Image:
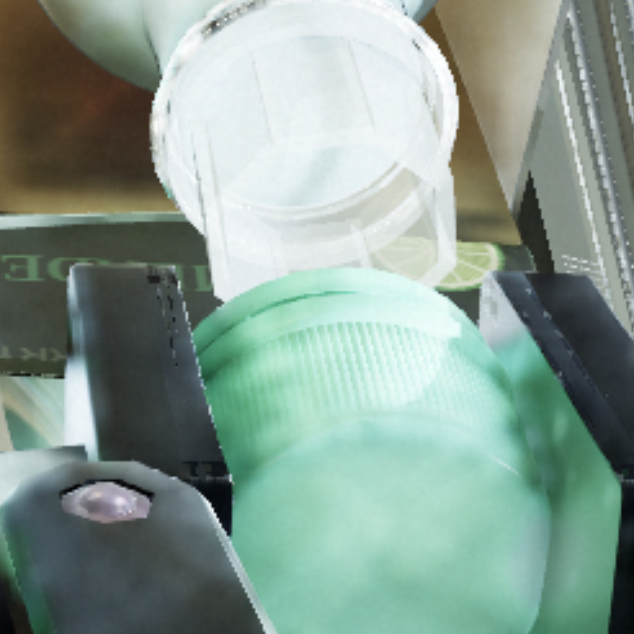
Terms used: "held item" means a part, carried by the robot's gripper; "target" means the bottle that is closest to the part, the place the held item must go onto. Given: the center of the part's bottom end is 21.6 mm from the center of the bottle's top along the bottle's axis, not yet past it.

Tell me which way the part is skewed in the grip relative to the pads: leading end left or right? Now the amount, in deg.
0°

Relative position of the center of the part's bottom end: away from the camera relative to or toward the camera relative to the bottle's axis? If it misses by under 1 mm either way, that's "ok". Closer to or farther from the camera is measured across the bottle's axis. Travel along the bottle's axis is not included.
ok

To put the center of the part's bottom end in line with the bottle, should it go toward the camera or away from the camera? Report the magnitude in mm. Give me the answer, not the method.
toward, 0.3 mm

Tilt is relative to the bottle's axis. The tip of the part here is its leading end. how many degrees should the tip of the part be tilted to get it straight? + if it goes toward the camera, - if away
+2°

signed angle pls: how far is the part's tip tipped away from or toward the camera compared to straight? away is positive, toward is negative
+2°

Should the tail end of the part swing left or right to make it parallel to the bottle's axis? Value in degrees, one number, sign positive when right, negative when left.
-1
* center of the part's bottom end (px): [326, 413]
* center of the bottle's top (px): [332, 238]
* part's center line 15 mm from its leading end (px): [360, 542]
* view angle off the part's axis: 36°
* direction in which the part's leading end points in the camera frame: [-0.03, -0.50, 0.86]
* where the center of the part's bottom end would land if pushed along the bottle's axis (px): [290, 251]
